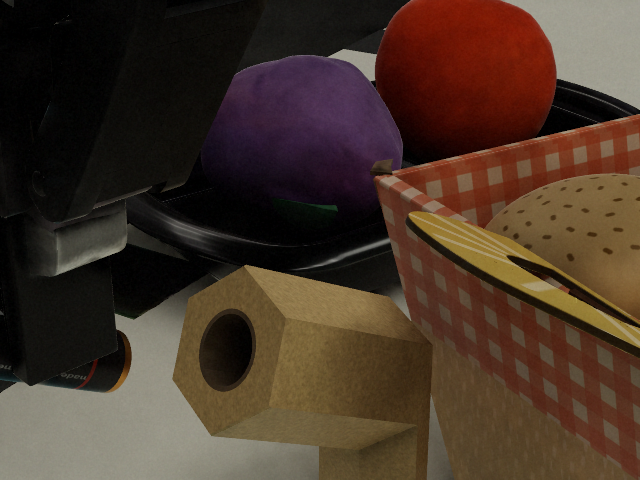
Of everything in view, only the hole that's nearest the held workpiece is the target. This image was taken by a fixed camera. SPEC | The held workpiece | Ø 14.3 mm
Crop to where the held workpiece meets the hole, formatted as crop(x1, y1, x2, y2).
crop(20, 220, 280, 480)
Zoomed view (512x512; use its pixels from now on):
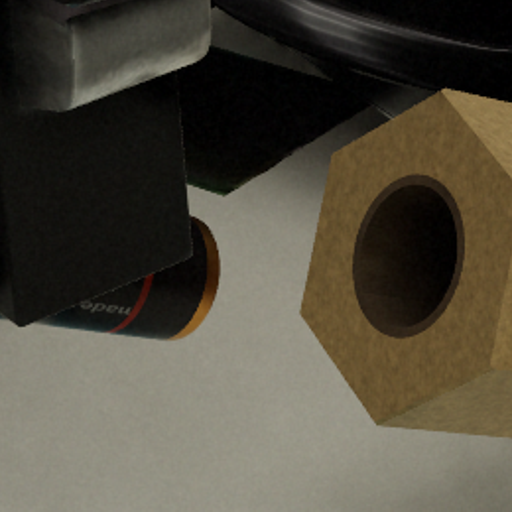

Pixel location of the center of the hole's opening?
(407, 255)

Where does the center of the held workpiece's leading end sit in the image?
(184, 278)

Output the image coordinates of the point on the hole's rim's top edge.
(418, 184)

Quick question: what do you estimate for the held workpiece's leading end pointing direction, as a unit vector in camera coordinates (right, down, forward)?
[0.68, 0.19, 0.71]

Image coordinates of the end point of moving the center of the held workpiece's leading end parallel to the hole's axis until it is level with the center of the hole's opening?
(383, 306)

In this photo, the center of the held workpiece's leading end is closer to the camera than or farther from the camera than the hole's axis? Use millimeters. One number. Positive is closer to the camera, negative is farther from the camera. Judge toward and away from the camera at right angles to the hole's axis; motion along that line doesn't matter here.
-3

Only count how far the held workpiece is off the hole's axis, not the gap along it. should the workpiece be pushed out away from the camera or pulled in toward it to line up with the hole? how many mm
pulled in toward the camera, 3 mm

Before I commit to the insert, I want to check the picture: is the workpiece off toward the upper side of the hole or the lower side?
It's off toward the lower side in the picture.

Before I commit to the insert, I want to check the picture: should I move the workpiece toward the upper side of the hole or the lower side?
Move it toward the upper side in the picture.
